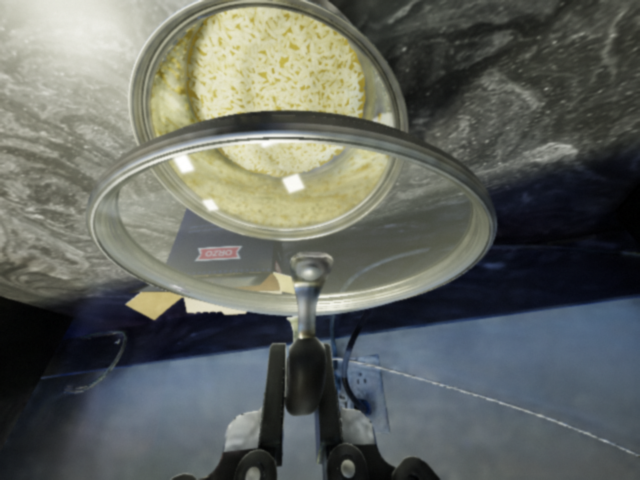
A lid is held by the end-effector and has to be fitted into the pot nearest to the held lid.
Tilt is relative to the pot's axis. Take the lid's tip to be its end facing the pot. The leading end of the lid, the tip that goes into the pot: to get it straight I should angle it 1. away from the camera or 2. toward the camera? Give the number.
1

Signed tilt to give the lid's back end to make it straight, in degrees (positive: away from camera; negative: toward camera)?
-8°

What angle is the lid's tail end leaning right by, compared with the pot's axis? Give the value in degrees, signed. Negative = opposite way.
0

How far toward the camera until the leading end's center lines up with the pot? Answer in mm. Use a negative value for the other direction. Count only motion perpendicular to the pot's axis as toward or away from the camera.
-3.2

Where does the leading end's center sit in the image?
(302, 250)

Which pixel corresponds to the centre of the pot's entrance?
(277, 165)

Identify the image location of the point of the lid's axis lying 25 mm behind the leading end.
(301, 297)

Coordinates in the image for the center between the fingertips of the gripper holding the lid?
(299, 355)

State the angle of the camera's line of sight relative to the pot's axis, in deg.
38

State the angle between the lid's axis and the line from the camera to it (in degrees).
64

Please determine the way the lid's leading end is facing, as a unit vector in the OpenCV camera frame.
[-0.01, -0.88, 0.47]

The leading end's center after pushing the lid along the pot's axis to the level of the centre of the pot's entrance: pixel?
(303, 164)

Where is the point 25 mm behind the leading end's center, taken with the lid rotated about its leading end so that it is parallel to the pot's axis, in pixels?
(301, 294)

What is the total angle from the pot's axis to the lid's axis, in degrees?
8
